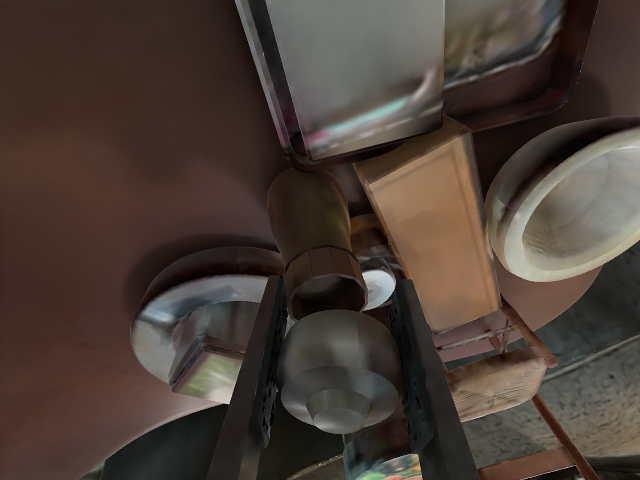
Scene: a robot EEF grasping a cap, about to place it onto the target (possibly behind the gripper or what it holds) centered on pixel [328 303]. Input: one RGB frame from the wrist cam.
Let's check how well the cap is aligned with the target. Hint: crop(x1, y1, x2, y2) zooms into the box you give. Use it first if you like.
crop(230, 190, 470, 430)
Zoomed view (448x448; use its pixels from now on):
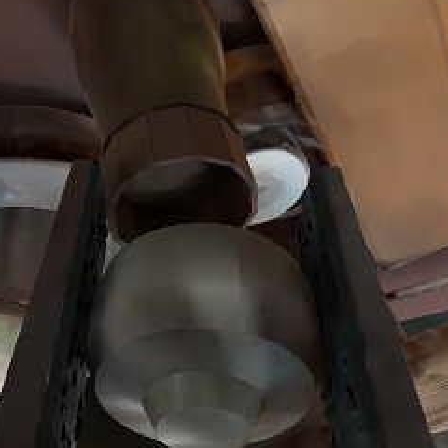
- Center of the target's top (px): (183, 212)
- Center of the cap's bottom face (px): (203, 294)
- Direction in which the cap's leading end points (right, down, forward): [0.05, -0.55, 0.83]
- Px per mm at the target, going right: 4.2
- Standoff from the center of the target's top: 2.4 cm
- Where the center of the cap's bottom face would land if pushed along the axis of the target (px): (182, 204)
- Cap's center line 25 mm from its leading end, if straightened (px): (233, 427)
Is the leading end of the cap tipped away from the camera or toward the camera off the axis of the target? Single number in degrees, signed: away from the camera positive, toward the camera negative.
+5
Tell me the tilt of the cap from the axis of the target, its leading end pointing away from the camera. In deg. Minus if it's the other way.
+5
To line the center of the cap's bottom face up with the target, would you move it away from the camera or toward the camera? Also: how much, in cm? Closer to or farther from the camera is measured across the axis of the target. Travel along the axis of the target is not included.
Away, 0.3 cm
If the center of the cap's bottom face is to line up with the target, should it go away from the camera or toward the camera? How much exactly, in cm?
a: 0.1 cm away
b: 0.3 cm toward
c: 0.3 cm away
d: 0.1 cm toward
c
